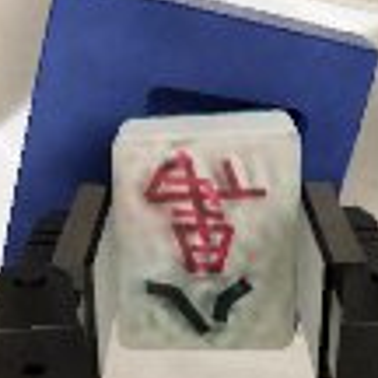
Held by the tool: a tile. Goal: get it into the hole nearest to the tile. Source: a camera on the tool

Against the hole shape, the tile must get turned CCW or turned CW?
CW
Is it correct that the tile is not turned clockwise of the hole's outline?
Yes
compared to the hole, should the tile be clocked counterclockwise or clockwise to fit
clockwise
